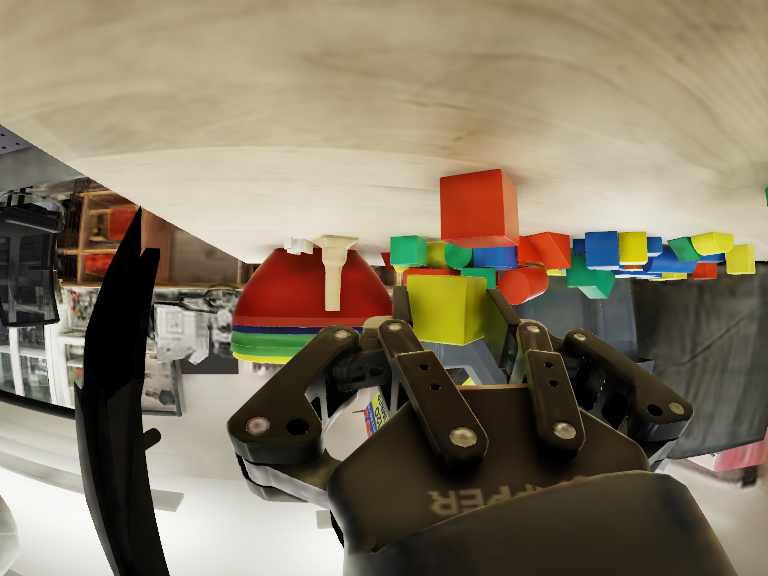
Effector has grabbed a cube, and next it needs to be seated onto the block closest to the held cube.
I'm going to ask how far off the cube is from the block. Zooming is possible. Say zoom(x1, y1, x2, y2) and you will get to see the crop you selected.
zoom(310, 140, 570, 400)
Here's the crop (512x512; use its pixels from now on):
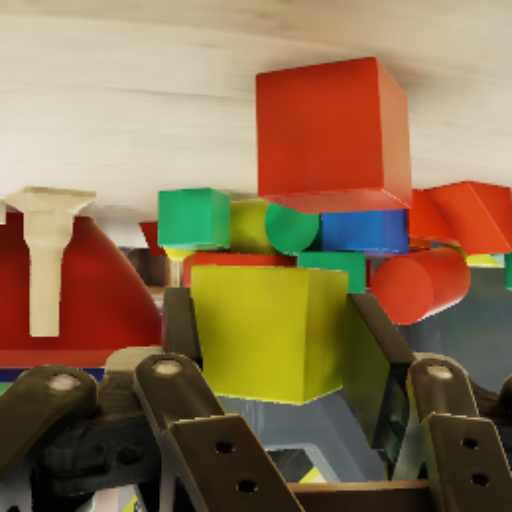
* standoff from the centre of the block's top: 14.9 mm
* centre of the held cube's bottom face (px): (273, 268)
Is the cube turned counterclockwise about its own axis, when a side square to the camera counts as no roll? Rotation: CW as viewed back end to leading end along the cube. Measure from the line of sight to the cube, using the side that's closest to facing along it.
yes
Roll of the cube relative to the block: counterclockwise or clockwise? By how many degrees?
1° clockwise
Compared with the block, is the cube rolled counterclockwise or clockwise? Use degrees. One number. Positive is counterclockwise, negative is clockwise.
-1
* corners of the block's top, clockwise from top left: (255, 198), (383, 189), (414, 209), (304, 214)
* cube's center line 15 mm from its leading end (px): (271, 331)
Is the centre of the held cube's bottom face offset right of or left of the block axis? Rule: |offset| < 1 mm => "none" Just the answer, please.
left
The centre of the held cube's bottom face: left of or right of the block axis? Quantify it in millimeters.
15.7 mm left
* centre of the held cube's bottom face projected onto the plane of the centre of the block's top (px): (273, 206)
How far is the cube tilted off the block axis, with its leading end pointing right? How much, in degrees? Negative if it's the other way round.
2
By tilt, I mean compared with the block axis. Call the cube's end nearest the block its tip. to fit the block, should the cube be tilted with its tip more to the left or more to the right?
left
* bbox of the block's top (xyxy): [255, 189, 414, 214]
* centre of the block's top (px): (339, 203)
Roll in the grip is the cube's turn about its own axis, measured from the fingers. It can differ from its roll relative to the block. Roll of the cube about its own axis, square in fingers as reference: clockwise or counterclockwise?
counterclockwise
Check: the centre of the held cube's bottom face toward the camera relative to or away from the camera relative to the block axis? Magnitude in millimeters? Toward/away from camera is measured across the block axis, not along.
Can't tell exactly from this view: probably between 8.0 mm toward and 5.0 mm away. A closer look or another angle would help.
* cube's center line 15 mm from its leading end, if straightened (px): (273, 331)
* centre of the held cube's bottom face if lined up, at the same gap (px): (340, 267)
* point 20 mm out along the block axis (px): (340, 289)
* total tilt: 3°
